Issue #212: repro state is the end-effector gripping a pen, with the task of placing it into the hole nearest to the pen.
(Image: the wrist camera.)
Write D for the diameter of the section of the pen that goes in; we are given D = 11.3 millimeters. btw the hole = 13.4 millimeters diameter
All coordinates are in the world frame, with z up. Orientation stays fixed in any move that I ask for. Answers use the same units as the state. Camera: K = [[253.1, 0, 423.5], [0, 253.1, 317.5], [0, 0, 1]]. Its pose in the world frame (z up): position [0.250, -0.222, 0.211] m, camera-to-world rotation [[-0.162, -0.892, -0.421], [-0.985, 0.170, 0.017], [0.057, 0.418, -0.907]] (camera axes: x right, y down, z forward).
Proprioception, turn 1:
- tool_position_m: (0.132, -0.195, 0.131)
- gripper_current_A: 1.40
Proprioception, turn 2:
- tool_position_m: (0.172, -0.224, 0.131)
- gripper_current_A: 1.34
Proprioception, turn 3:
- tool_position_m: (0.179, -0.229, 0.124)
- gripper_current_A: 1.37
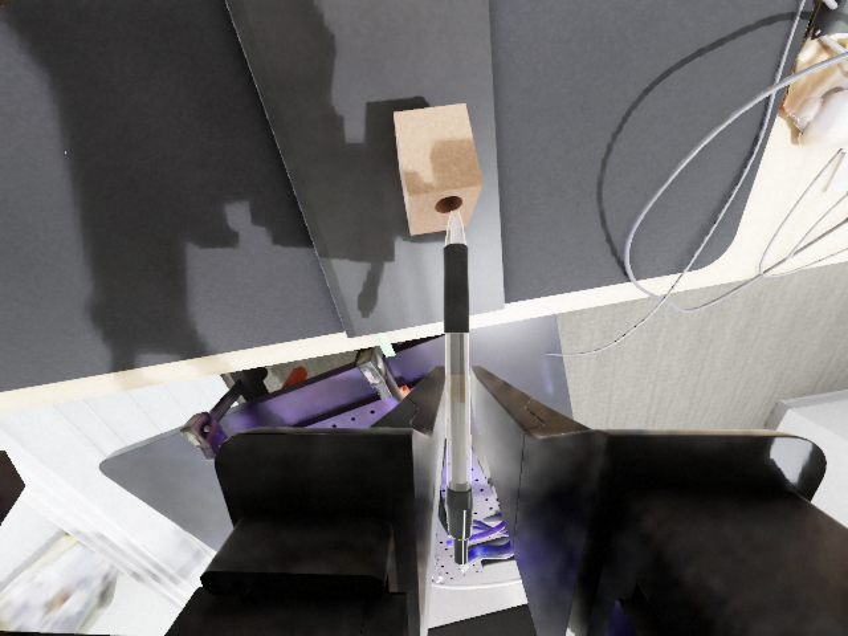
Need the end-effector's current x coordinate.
0.179
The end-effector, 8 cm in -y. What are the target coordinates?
(0.179, -0.309, 0.124)
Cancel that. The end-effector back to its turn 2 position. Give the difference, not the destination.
(-0.007, 0.005, 0.007)
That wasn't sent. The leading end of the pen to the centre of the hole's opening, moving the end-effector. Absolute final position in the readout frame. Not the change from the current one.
(0.182, -0.227, 0.117)
